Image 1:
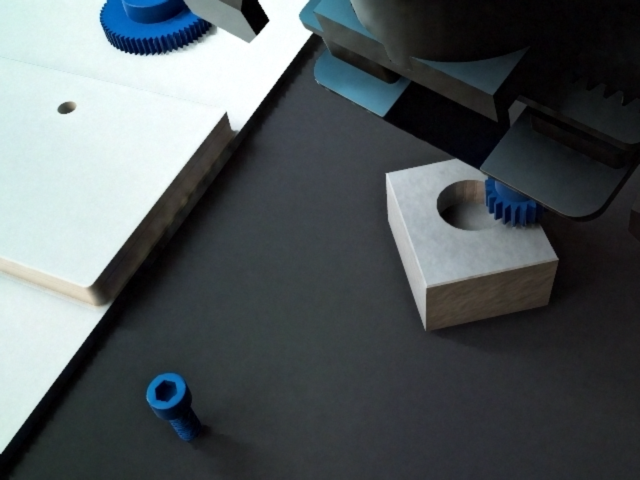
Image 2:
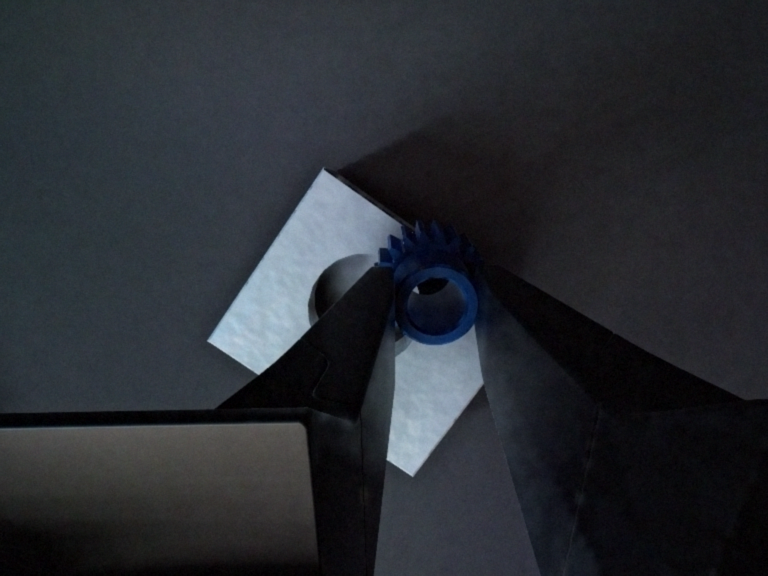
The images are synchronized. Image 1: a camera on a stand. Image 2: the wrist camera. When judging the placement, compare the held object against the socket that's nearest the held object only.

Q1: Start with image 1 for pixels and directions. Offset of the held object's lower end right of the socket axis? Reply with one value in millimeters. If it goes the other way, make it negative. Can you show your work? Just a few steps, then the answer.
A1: Leading end at (517, 200), socket at (471, 204)
Gap along the axis ≈ 3.6 mm
Pushed straight in, it lands at (516, 207)
Its miss has a component of 45.3 px right
Scale that way ≈ 2.85 px/mm
Offset = 45.3 / 2.85 = 15.9 mm
So: 15.9
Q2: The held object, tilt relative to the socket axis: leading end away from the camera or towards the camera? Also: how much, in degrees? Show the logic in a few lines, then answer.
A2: If it were straight, the held object would be seen about 43° from end-on
It's seen about 34° from end-on
Its back end leans 43 - 34 = 9° towards the camera, so its leading end points away from the camera
So: away, 9°
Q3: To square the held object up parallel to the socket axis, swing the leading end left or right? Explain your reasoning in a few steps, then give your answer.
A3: Leading end at (517, 200)
10 mm back along its center line: (518, 184)
If it were straight, that would be at (520, 180)
The difference has a component of 2.3 px left
At about 3.01 px/mm, that's 2.3 / 3.01 = 0.8 mm
Its back end leans asin(0.8 / 10) = 5° that way, so its leading end points right
So: left
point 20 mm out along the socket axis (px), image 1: (474, 165)
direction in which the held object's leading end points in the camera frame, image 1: [0.22, 0.51, 0.83]
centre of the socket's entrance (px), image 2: (365, 310)
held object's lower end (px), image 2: (426, 271)
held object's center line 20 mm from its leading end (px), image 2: (435, 306)
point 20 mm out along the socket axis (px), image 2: (361, 332)
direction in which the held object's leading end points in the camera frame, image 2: [-0.01, -0.33, 0.94]
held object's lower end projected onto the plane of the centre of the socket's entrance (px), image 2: (425, 269)
